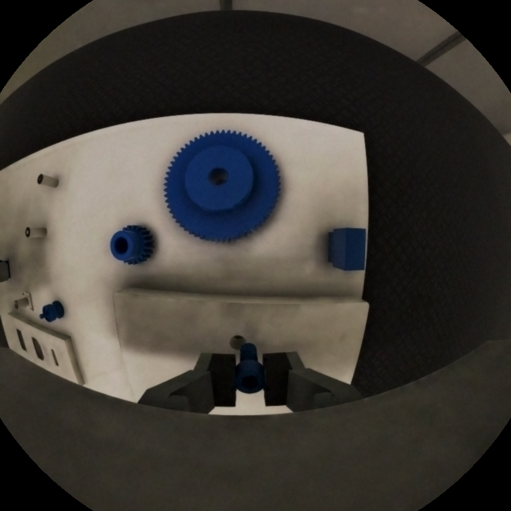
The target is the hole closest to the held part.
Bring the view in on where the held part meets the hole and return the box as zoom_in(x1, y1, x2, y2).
zoom_in(190, 300, 290, 400)
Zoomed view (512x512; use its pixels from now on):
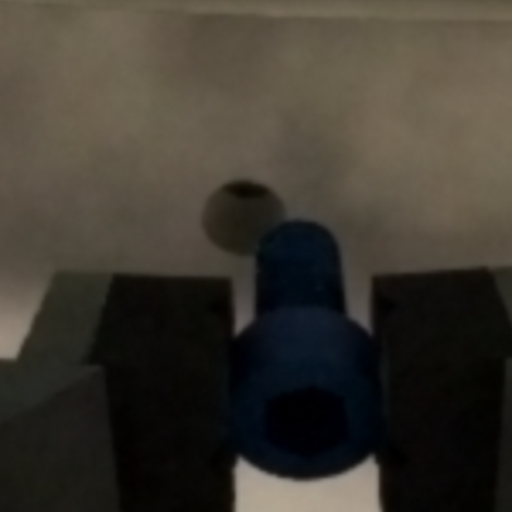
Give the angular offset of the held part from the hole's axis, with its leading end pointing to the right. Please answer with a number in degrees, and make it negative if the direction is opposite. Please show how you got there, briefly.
Leading end at (297, 253)
20 mm back along its center line: (303, 367)
If it were straight, that would be at (302, 370)
The difference has a component of 0.6 px to the right
At about 12.25 px/mm, that's 0.6 / 12.25 = 0.0 mm
Its tail end leans asin(0.0 / 20) = 0° that way
Final answer: 0
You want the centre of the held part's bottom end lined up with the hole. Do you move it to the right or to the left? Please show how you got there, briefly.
Leading end at (297, 253), hole at (244, 219)
Gap along the axis ≈ 8.2 mm
Pushed straight in, it lands at (296, 214)
Its miss has a component of 51.7 px to the right
Scale that way ≈ 9.49 px/mm
Offset = 51.7 / 9.49 = 5.4 mm
Final answer: Left
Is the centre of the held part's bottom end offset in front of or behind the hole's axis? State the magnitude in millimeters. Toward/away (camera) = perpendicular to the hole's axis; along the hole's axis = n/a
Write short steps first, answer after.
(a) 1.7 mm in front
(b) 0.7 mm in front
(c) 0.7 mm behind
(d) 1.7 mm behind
Leading end at (297, 253), hole at (244, 219)
Gap along the axis ≈ 8.2 mm
Pushed straight in, it lands at (296, 214)
Its miss has a component of 5.5 px toward the viewer
Scale that way ≈ 8.11 px/mm
Offset = 5.5 / 8.11 = 0.7 mm
Final answer: b
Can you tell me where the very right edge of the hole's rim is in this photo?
(286, 220)
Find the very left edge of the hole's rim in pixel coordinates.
(202, 218)
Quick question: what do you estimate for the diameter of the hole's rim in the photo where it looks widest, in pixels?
84
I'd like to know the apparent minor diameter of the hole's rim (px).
71
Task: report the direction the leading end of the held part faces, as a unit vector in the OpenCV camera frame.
[-0.05, -0.06, 1.00]
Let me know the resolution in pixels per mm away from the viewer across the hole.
8.1
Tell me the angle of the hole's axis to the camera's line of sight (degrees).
29
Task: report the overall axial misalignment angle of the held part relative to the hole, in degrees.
1
